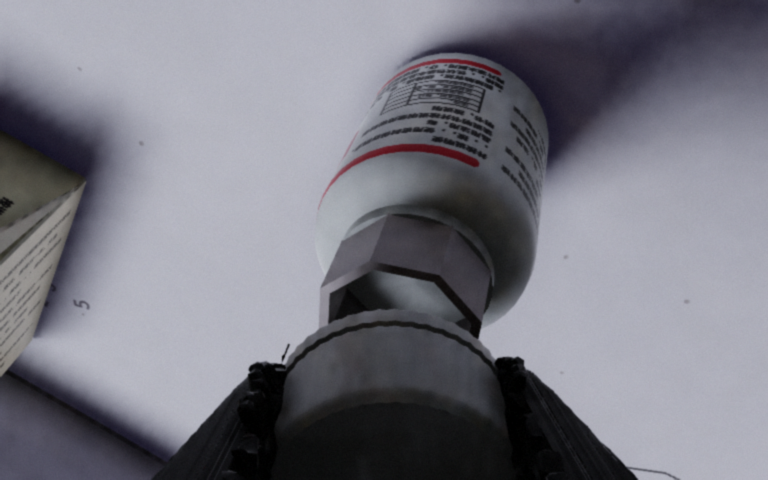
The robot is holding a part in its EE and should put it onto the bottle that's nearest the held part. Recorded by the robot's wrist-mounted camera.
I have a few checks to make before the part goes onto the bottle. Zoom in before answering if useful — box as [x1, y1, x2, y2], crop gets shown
[210, 120, 570, 480]
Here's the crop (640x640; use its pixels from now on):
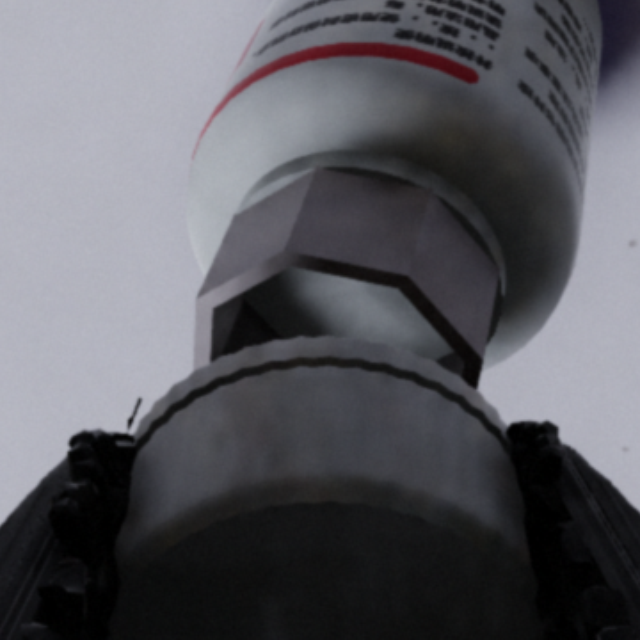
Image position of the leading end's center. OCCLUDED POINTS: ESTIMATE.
[322, 498]
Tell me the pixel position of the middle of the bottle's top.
[331, 373]
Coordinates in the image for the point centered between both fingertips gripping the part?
[322, 499]
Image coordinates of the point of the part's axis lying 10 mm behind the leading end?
[322, 600]
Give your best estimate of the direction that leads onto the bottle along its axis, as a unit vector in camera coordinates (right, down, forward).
[0.22, -0.58, 0.78]
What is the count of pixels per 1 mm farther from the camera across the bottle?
9.1
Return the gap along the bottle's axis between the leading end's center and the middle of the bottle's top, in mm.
11.2 mm
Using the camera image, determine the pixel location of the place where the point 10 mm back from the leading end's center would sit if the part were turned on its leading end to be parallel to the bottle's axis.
[290, 608]
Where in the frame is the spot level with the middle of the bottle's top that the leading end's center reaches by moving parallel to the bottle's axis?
[352, 393]
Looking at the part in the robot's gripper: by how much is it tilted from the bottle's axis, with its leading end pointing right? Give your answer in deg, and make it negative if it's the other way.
-11
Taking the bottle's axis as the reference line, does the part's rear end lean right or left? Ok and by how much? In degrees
right, 11 deg
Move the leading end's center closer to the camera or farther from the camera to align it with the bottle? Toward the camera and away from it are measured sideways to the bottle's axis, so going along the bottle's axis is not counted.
closer
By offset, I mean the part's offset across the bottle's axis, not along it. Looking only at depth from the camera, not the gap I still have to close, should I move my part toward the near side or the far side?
Toward the near side.
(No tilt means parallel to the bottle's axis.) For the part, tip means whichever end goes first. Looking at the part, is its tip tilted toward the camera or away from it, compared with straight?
away
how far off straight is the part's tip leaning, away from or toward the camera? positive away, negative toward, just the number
+9°
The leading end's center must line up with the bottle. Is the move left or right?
left
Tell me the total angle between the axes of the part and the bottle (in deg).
14 deg
